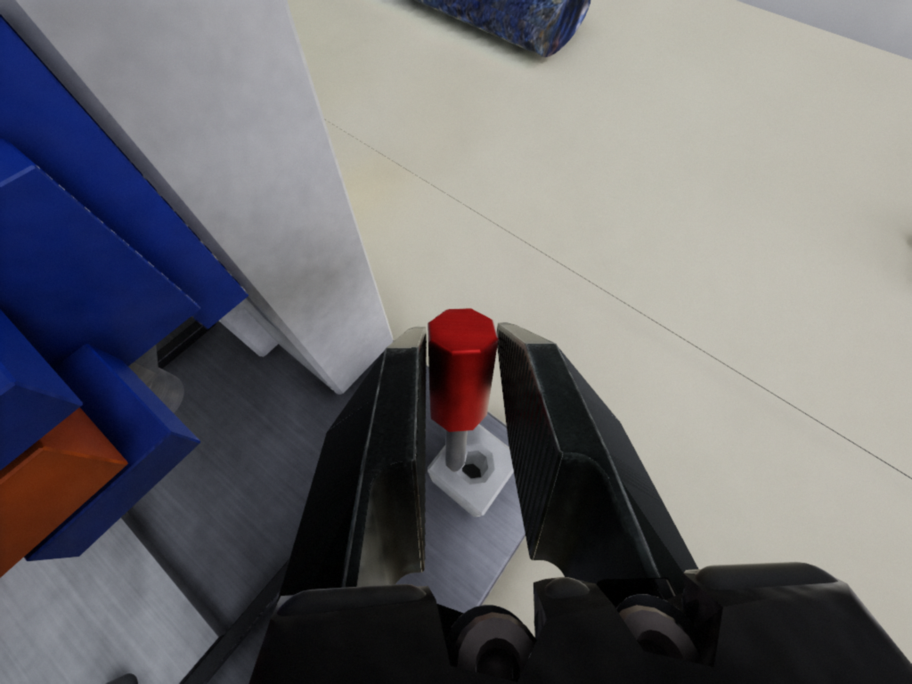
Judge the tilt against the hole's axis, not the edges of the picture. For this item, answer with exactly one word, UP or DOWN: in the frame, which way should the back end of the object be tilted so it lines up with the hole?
DOWN
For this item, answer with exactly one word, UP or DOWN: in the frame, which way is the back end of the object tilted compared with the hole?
UP
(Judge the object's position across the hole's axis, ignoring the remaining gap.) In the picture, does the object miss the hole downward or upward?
It misses downward in the picture.
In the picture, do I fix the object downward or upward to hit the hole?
Fix it upward in the picture.
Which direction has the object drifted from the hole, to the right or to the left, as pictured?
It has drifted to the left.
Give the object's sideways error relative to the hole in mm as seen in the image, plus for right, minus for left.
-7.0 mm
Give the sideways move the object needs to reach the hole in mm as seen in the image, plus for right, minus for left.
+7.0 mm
